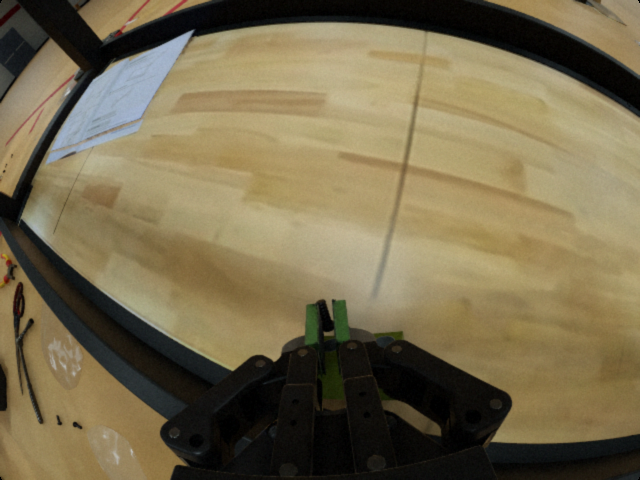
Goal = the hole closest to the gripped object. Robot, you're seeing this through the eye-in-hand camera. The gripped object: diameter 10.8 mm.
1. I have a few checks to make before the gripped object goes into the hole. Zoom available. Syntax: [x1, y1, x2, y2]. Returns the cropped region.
[290, 270, 390, 370]
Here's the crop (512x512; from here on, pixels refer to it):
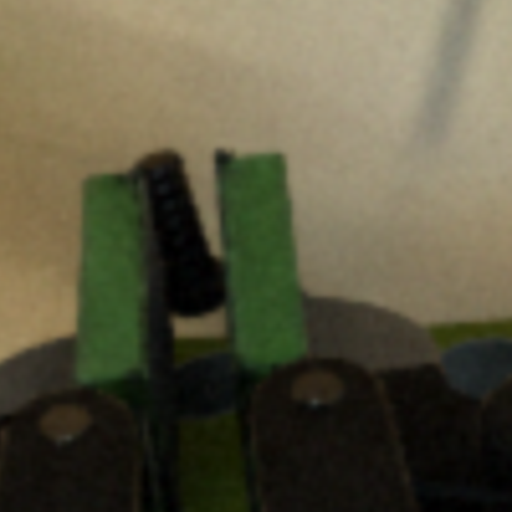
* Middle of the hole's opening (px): (209, 385)
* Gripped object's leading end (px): (202, 305)
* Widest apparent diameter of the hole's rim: 106 px
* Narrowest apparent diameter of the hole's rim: 59 px
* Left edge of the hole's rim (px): (158, 400)
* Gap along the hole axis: 10.9 mm
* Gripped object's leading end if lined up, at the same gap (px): (185, 313)
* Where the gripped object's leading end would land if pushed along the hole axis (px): (225, 377)
